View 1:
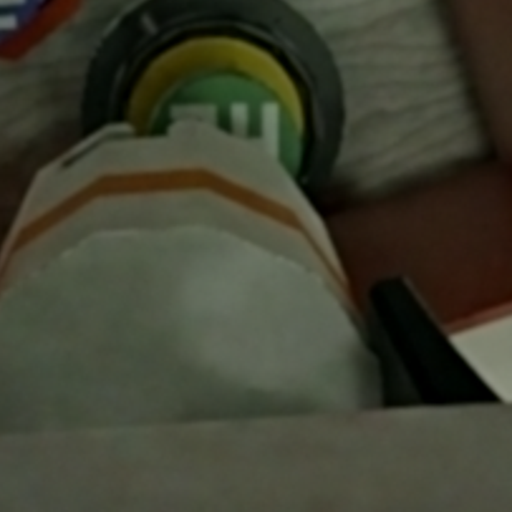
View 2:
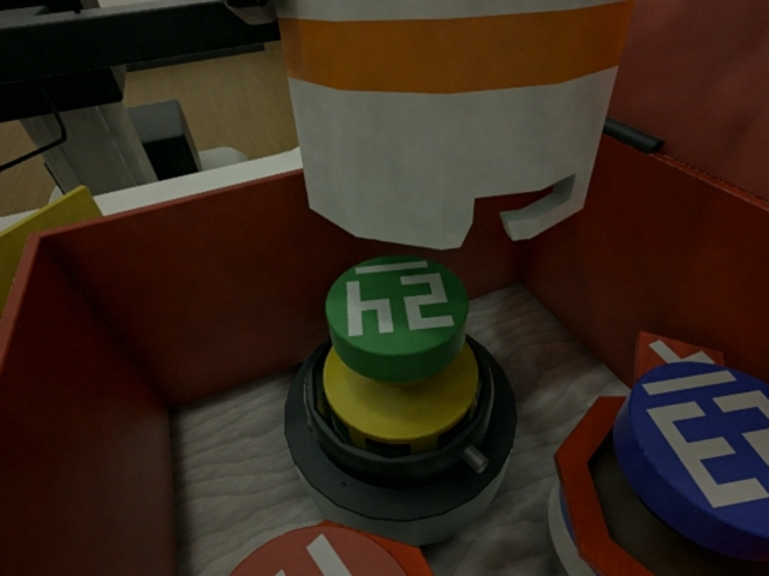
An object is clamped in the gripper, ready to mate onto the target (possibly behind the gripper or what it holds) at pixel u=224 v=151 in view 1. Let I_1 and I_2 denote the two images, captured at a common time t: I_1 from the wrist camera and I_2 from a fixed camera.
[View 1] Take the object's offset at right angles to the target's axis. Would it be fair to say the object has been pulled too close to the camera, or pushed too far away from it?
pushed
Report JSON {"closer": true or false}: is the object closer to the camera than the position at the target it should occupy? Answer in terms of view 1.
{"closer": false}
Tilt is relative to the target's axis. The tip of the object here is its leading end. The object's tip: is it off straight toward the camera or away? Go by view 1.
Toward, by 5°.
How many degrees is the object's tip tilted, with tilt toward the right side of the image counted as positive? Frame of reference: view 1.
2°
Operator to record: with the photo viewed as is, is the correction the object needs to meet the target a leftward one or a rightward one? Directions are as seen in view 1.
Rightward
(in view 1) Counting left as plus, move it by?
-17 mm
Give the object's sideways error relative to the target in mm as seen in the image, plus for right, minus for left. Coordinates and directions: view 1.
-17 mm
